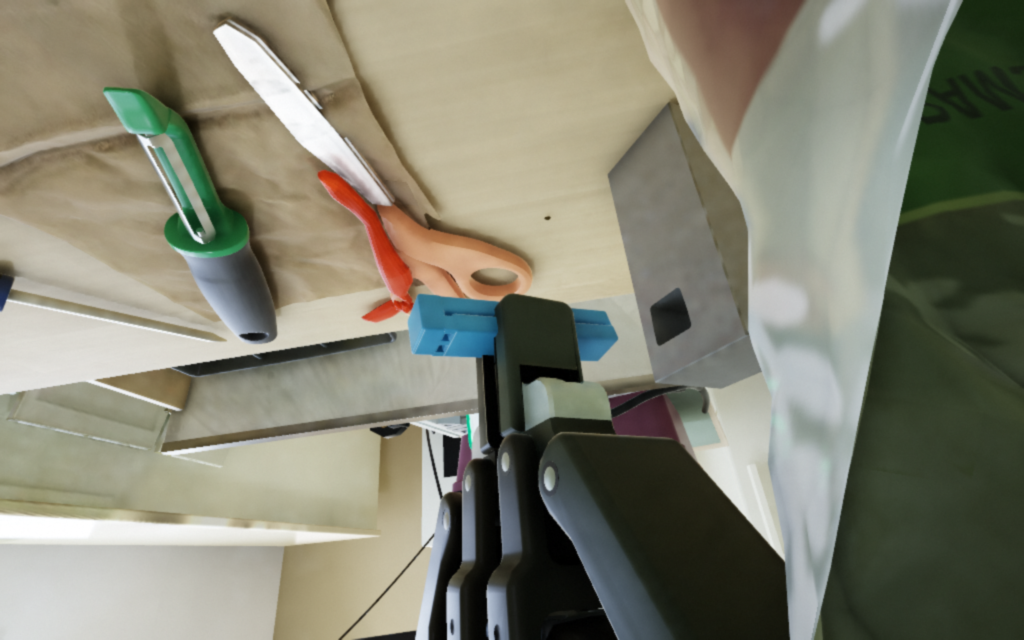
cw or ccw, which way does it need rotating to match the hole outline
cw

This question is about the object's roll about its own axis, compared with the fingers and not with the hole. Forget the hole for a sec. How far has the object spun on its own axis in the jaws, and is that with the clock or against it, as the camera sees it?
11 degrees against the clock

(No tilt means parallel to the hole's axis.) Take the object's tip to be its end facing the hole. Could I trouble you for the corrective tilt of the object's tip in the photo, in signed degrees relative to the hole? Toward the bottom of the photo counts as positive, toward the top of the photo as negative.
+4°

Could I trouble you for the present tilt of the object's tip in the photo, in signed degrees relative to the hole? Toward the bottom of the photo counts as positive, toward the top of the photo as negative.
-4°

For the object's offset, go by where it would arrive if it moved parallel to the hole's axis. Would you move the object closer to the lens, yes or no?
No

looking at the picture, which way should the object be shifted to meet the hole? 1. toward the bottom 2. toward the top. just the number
2

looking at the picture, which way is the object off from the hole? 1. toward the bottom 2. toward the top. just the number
1

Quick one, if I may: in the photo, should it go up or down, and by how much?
Up, 9.5 mm

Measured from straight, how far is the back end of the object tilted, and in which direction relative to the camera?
3°, toward the camera
